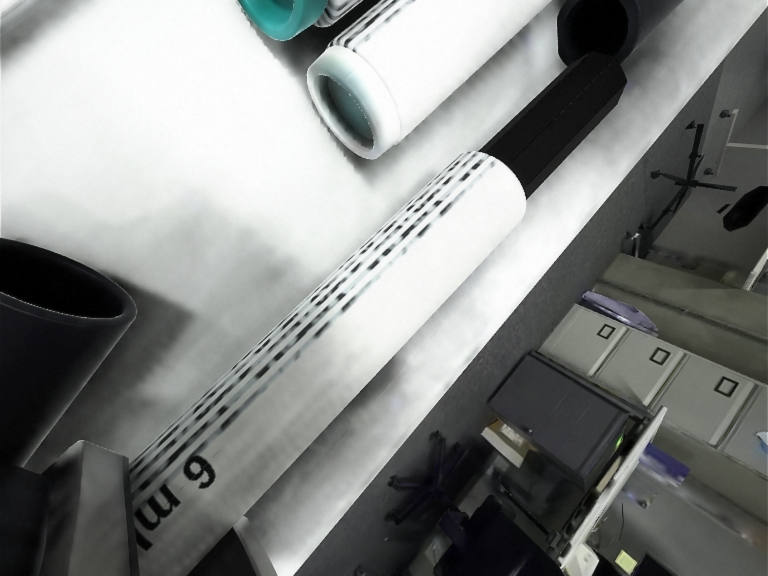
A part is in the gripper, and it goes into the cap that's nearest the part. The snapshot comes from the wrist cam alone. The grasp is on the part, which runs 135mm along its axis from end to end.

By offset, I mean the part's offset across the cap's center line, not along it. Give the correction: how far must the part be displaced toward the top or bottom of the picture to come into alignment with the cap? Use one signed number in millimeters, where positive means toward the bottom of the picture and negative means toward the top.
-9 mm

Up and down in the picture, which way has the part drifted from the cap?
Down

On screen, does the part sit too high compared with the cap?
No

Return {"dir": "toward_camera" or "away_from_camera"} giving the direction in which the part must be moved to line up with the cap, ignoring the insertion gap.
{"dir": "away_from_camera"}

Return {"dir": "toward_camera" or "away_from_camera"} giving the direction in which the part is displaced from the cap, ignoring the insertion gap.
{"dir": "toward_camera"}
